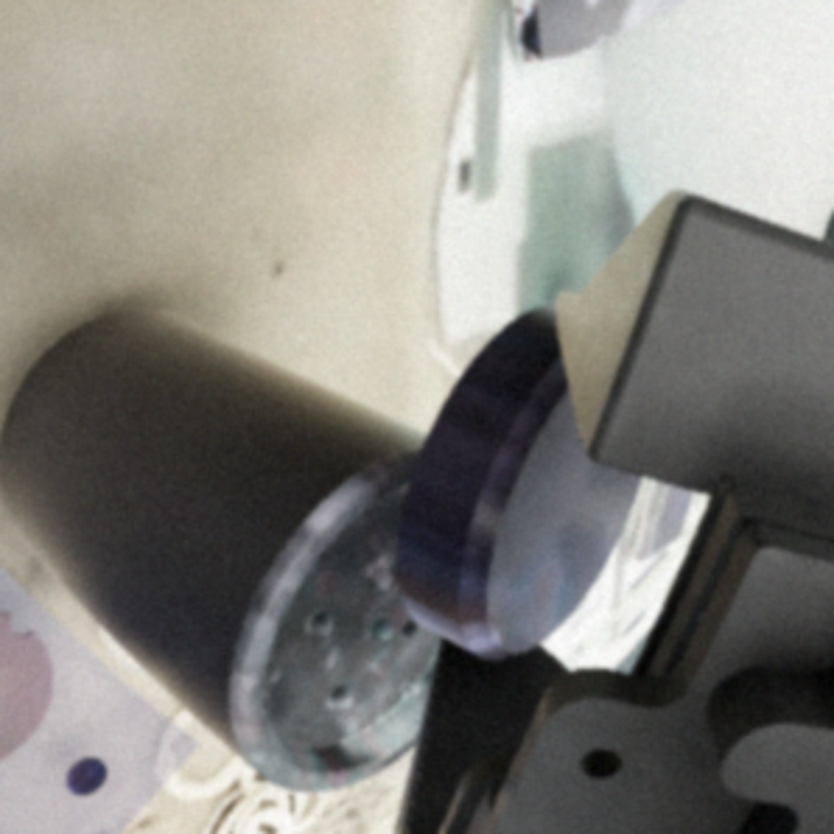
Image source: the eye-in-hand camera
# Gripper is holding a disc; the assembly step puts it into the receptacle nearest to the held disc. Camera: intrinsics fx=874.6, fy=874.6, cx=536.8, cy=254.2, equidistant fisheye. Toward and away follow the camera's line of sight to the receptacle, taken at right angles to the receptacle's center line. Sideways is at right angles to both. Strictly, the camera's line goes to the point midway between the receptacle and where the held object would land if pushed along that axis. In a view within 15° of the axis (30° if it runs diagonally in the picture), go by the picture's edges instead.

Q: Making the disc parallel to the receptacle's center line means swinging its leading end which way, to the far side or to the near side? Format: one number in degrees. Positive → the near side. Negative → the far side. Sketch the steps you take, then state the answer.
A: If it were straight, the disc would be seen about 60° from end-on
It's seen about 65° from end-on
Its rear end leans 65 - 60 = 5° to the far side, so its leading end points to the near side
Final answer: -5
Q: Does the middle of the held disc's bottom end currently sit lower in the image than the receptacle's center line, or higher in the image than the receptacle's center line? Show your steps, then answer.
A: Leading end at (510, 473), receptacle at (398, 633)
Gap along the axis ≈ 11.7 mm
Pushed straight in, it lands at (456, 450)
Its miss has a component of 190.0 px toward the top of the picture
Scale that way ≈ 5.58 px/mm
Offset = 190.0 / 5.58 = 34.1 mm
Final answer: Higher
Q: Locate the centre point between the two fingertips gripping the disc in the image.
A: (537, 469)
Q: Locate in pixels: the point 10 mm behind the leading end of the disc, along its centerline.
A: (561, 495)
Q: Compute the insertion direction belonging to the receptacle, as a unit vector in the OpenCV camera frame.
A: [-0.81, -0.22, 0.54]
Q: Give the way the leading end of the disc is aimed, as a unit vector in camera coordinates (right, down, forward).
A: [-0.85, -0.24, 0.48]
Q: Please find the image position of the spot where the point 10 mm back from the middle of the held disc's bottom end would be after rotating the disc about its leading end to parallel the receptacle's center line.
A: (559, 495)
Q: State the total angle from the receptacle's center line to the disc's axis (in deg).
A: 4°
